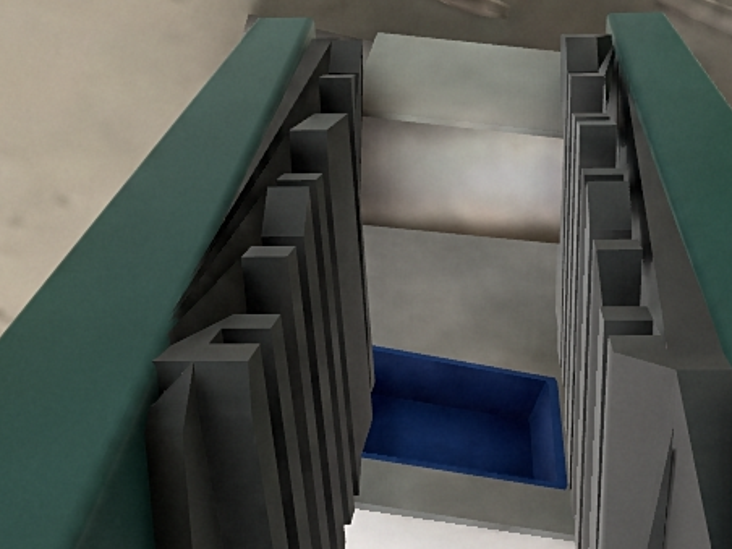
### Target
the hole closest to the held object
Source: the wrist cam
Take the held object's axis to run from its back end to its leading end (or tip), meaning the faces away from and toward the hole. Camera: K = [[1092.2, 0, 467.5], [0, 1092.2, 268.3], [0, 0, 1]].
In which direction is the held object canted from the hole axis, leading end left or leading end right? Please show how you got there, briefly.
Leading end at (471, 190)
10 mm back along its center line: (472, 82)
If it were straight, that would be at (507, 84)
The difference has a component of 33.5 px left
At about 13.89 px/mm, that's 33.5 / 13.89 = 2.4 mm
Its back end leans asin(2.4 / 10) = 14° that way, so its leading end points right
Answer: right
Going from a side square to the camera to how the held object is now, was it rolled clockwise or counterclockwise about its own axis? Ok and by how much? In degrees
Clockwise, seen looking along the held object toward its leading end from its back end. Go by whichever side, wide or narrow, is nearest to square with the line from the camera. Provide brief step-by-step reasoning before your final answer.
Across its leading end, its midline runs from (356, 180) to (587, 201)
Square to the camera, that would run from (354, 189) to (587, 192)
So it's rolled about 7° clockwise
Answer: clockwise, 7°
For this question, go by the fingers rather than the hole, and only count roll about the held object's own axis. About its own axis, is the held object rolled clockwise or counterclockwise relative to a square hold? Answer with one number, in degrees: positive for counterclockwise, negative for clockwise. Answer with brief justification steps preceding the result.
Across its leading end, its midline runs from (356, 180) to (587, 201)
Square in the fingers, that would run from (354, 189) to (587, 191)
So it's rolled about 8° clockwise
Answer: -8
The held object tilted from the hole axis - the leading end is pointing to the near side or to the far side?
far side
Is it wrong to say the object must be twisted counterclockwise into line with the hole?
No
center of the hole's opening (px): (451, 412)
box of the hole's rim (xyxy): [342, 346, 557, 483]
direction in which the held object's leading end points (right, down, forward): [-0.01, 0.73, 0.68]
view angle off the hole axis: 43°
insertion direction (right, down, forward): [-0.26, 0.72, 0.64]
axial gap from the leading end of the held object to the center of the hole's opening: 25.6 mm
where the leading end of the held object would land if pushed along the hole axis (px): (398, 402)
